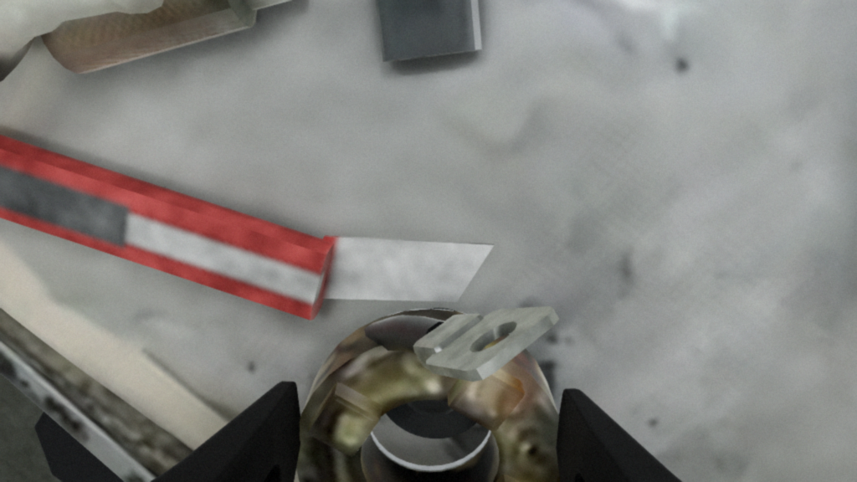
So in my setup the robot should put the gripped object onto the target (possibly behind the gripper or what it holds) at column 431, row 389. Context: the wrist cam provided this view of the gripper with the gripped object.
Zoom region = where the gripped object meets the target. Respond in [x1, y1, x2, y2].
[320, 142, 660, 482]
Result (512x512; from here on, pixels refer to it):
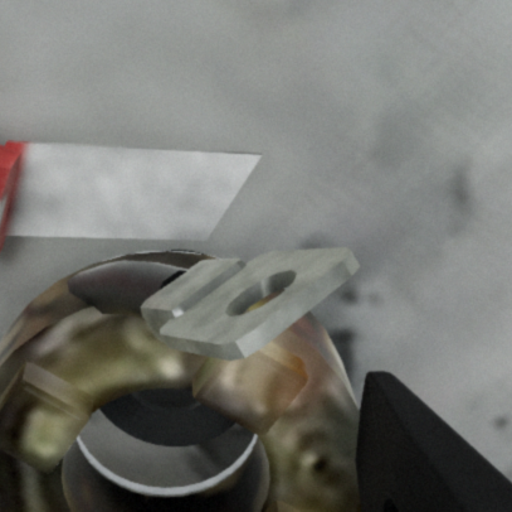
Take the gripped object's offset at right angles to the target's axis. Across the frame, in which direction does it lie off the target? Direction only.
right
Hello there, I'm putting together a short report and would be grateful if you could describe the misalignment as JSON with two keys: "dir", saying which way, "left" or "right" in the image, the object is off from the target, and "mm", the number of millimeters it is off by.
{"dir": "right", "mm": 1.0}
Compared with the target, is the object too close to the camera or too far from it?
Too far
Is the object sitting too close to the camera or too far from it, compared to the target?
Too far
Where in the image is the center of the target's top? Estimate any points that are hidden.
[168, 373]
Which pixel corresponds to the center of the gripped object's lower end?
[166, 410]
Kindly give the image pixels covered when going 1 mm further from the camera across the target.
5.7
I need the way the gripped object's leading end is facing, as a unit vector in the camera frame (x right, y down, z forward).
[0.01, -0.31, 0.95]
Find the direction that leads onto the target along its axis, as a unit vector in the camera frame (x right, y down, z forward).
[0.13, -0.29, 0.95]
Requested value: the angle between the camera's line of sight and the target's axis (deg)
33°
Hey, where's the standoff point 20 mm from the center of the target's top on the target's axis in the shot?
[148, 457]
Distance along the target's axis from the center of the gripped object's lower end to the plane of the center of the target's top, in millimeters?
3.3 mm
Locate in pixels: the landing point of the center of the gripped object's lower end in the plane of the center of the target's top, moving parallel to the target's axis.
[169, 397]
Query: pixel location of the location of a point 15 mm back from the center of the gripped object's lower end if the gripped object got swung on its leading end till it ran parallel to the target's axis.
[151, 476]
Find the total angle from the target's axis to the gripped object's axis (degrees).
7°
